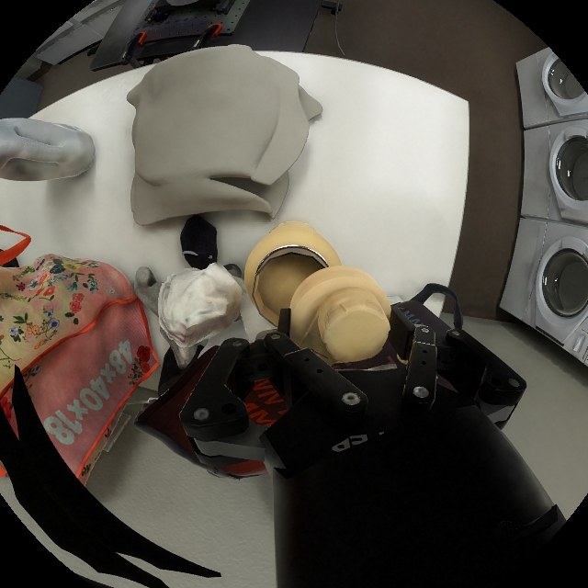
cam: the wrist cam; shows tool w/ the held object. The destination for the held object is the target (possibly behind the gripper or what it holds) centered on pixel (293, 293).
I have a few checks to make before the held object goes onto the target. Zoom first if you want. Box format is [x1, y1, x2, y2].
[210, 200, 440, 430]
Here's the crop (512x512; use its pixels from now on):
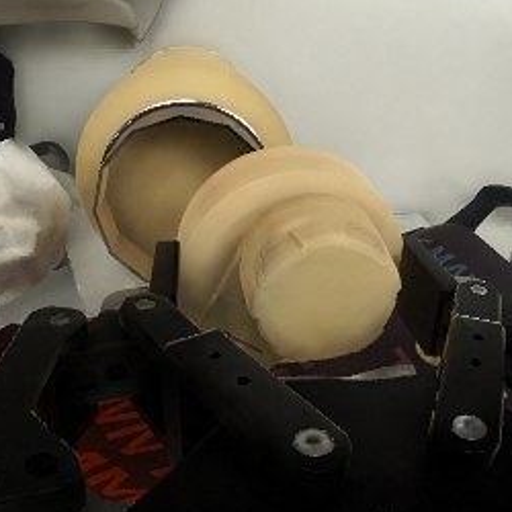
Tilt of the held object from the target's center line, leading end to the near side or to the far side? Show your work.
If it were straight, the held object would be seen about 25° from end-on
It's seen about 33° from end-on
Its tail end leans 33 - 25 = 8° to the far side, so its leading end points to the near side
Final answer: near side
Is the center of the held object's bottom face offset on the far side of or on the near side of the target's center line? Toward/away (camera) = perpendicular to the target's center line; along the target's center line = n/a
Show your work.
Leading end at [282, 244], target at [185, 207]
Gap along the axis ≈ 11.2 mm
Pushed straight on, it lands at [277, 231]
Its miss has a component of 43.1 px to the far side
Scale that way ≈ 2.75 px/mm
Offset = 43.1 / 2.75 = 15.7 mm
Final answer: far side
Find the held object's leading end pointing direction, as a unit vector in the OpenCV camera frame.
[-0.02, -0.46, 0.89]
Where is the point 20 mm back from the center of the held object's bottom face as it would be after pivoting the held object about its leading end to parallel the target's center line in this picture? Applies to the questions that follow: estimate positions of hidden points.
[293, 270]
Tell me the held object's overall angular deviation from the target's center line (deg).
9°
